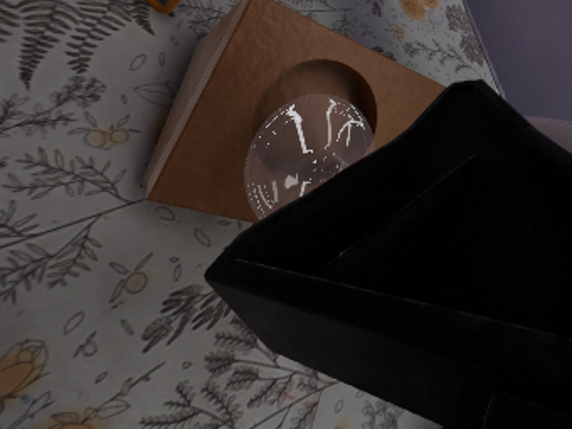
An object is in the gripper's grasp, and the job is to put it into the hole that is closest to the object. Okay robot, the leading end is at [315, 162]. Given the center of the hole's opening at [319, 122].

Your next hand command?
Swing the object's back end 8° left and 4° down in the image, pivoting on its leading end. Shift the object 11 mm right and 14 mm up in the image. Then guide it straight in.

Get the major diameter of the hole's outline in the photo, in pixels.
133 px

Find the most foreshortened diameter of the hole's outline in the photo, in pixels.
118 px

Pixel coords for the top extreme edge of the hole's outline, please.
[319, 59]

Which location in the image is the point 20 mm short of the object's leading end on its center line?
[334, 170]

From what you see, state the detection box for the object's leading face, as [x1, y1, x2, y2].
[243, 93, 373, 235]

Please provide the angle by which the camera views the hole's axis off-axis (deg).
22°

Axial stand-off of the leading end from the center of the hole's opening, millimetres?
Unclear from this far: about 14 to 40 mm. A closer look would settle it.

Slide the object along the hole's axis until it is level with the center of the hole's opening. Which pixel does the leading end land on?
[300, 149]
